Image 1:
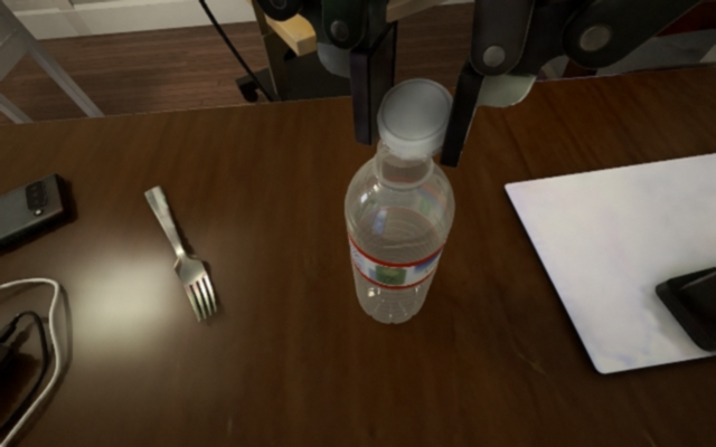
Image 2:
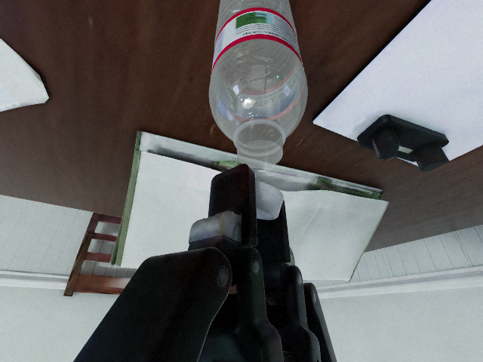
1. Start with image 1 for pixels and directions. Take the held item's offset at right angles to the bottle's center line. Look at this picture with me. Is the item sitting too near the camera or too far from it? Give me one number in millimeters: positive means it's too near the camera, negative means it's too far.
+6.6 mm
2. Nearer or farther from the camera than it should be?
nearer
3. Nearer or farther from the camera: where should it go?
farther
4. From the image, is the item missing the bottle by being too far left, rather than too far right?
No
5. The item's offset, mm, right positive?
3.8 mm
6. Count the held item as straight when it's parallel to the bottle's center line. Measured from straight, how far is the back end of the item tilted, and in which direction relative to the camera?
19°, toward the camera
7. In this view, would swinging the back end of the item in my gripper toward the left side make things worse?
Yes
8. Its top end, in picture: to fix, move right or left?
right
